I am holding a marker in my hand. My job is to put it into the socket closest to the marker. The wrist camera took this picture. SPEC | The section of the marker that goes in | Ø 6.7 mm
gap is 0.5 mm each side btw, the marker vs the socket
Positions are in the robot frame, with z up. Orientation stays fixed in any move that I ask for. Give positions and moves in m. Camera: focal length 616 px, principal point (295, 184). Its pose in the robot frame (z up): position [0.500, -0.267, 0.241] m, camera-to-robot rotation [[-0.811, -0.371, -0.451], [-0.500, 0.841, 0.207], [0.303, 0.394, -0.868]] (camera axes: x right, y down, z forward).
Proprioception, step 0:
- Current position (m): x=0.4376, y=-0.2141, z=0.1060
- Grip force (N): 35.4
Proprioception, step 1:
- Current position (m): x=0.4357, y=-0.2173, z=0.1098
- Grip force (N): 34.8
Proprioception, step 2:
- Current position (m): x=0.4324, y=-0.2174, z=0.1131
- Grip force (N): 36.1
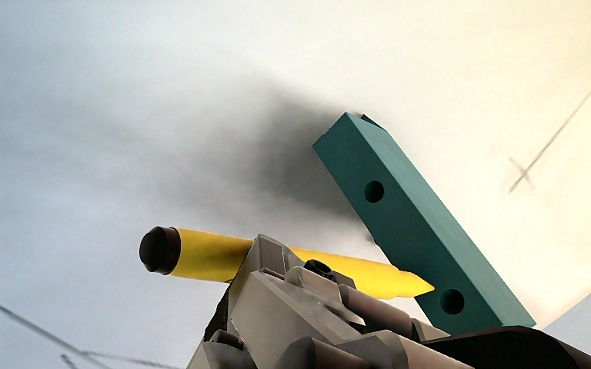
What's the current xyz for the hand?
x=0.4324, y=-0.2174, z=0.1131
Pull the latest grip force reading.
36.1 N
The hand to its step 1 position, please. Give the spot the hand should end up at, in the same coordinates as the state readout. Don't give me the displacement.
x=0.4357, y=-0.2173, z=0.1098
